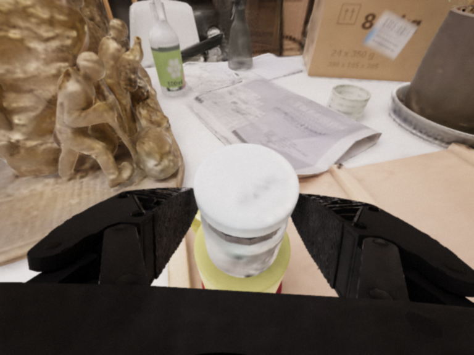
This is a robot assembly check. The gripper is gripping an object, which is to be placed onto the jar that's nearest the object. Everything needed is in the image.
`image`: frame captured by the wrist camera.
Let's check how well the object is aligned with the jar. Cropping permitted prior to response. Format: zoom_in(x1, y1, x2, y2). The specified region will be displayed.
zoom_in(170, 140, 320, 290)
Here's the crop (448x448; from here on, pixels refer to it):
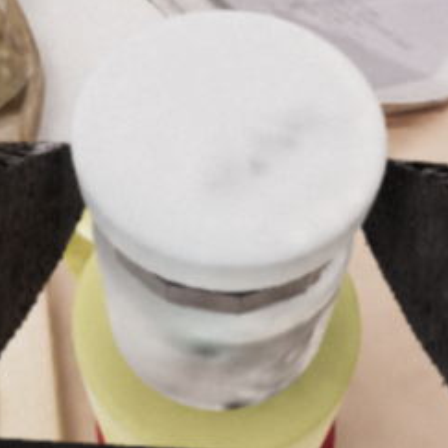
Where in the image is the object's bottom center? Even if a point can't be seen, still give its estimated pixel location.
[226, 148]
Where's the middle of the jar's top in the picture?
[225, 181]
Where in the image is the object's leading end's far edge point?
[234, 41]
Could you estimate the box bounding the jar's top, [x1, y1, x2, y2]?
[98, 93, 350, 296]
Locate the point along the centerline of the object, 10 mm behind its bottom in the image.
[229, 118]
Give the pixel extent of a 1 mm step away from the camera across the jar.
3.8
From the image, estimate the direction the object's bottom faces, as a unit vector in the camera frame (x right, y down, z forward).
[-0.02, 0.61, 0.79]
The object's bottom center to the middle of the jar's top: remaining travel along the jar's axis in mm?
10 mm
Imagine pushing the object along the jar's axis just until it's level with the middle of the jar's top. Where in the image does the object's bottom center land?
[224, 177]
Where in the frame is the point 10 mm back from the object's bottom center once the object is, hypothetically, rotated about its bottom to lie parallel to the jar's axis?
[228, 114]
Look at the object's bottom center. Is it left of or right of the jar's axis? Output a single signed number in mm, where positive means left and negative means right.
0
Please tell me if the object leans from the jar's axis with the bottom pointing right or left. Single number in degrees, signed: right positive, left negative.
-1
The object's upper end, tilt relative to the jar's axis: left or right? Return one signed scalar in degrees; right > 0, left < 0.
1
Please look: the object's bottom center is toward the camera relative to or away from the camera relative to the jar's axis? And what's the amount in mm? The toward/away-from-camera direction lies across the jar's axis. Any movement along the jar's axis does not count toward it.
1 mm away
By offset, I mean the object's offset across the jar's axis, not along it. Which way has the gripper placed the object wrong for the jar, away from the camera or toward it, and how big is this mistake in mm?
Away from the camera, 1 mm.
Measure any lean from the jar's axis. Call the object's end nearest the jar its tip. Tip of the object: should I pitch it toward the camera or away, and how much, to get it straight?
Toward, 6°
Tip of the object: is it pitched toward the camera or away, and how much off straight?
Away, 6°
